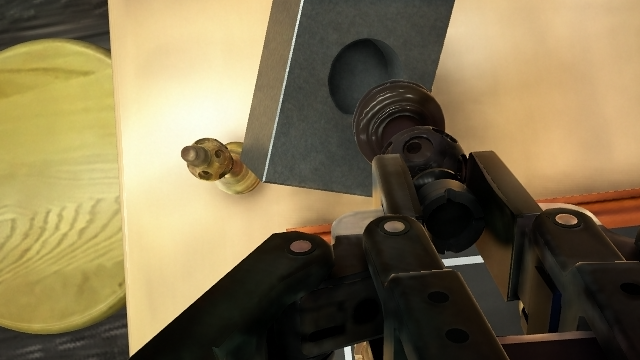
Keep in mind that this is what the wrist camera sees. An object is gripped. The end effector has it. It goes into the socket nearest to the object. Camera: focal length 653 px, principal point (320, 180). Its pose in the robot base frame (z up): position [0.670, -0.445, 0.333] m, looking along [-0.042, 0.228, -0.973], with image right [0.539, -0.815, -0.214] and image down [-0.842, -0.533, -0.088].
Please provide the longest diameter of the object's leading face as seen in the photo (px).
88 px
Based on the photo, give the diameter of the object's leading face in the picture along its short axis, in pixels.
82 px
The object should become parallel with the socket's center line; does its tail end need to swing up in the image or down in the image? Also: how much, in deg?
up, 12 degrees
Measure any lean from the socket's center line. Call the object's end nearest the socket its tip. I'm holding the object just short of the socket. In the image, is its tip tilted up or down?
Up
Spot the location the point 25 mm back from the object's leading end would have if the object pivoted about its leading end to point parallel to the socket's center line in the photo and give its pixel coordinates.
(432, 136)
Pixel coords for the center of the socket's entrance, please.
(366, 79)
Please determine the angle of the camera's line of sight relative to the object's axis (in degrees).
21 degrees
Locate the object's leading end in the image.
(395, 120)
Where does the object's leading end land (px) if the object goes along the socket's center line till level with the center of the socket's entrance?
(361, 106)
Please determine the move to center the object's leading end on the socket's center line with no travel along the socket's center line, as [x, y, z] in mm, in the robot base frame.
[9.4, 3.4, 2.7]
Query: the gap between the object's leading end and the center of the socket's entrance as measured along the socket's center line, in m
0.029 m
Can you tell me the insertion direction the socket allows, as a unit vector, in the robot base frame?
[0.00, 0.63, -0.78]
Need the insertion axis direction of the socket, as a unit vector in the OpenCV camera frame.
[-0.35, -0.27, 0.90]
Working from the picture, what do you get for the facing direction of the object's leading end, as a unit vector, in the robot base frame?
[0.26, 0.47, -0.84]
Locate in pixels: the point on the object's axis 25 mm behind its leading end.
(408, 146)
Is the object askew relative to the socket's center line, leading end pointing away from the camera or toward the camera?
away
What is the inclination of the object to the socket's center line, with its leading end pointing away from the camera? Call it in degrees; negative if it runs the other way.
14
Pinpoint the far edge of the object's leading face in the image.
(434, 137)
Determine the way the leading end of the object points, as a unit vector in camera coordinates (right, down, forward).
[-0.06, -0.40, 0.92]
